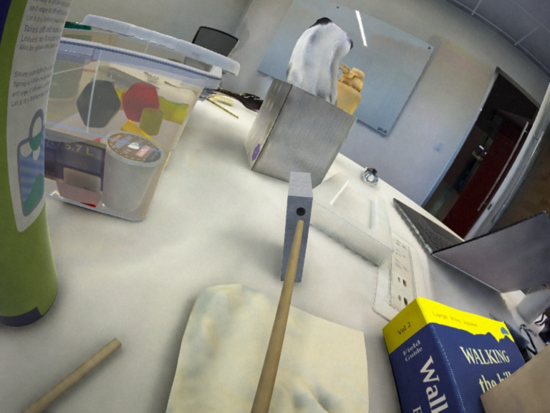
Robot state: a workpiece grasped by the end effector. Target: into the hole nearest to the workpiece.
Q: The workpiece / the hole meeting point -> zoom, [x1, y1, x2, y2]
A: [250, 180, 350, 280]
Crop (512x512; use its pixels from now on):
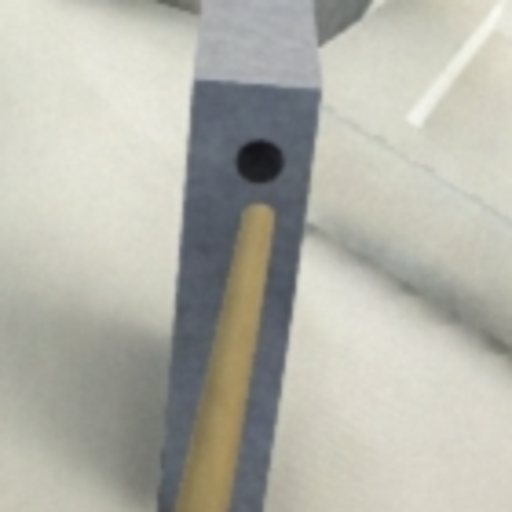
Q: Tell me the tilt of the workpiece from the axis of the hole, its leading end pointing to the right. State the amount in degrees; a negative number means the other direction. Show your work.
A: Leading end at [259, 215]
30 mm back along its center line: [226, 388]
If it were straight, that would be at [257, 369]
The difference has a component of 31.4 px to the left
At about 10.3 px/mm, that's 31.4 / 10.3 = 3.0 mm
Its rear end leans asin(3.0 / 30) = 6° that way, so its leading end points to the right
Answer: +6
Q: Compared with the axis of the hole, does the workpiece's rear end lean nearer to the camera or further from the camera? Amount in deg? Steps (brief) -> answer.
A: Leading end at [259, 215]
30 mm back along its center line: [226, 388]
If it were straight, that would be at [257, 369]
The difference has a component of 20.8 px further from the camera
At about 8.18 px/mm, that's 20.8 / 8.18 = 2.5 mm
Its rear end leans asin(2.5 / 30) = 5° that way, so its leading end points nearer to the camera
Answer: Further, 5°
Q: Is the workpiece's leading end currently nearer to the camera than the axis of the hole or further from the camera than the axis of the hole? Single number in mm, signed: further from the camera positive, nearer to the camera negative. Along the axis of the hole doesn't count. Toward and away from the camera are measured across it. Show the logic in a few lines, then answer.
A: Leading end at [259, 215], hole at [259, 162]
Gap along the axis ≈ 10.4 mm
Pushed straight in, it lands at [259, 173]
Its miss has a component of 11.8 px further from the camera
Scale that way ≈ 7.19 px/mm
Offset = 11.8 / 7.19 = 1.6 mm
Answer: +1.6
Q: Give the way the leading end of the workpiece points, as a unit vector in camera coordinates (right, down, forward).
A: [0.19, -0.51, 0.84]
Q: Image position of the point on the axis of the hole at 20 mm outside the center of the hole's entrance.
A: [259, 246]
